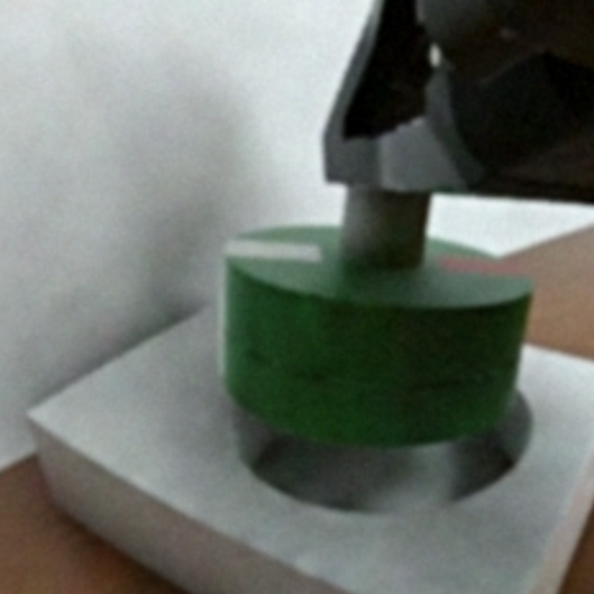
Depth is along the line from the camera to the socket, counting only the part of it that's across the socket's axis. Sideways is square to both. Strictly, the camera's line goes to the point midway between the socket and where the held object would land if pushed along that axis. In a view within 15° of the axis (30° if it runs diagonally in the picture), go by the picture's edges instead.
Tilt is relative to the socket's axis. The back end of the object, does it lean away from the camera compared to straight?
Yes
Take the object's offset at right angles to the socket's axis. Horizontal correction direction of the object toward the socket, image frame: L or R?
R
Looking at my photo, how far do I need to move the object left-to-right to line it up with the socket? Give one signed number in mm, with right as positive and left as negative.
+2.7 mm
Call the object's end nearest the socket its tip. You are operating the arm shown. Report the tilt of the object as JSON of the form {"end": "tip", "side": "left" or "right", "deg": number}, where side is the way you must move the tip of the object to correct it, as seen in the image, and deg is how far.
{"end": "tip", "side": "right", "deg": 5}
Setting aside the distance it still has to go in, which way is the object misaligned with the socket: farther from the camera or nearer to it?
Farther
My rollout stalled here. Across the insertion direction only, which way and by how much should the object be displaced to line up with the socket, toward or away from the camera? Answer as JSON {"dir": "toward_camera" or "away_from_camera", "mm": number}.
{"dir": "toward_camera", "mm": 3.1}
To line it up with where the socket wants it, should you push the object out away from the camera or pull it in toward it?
Pull in
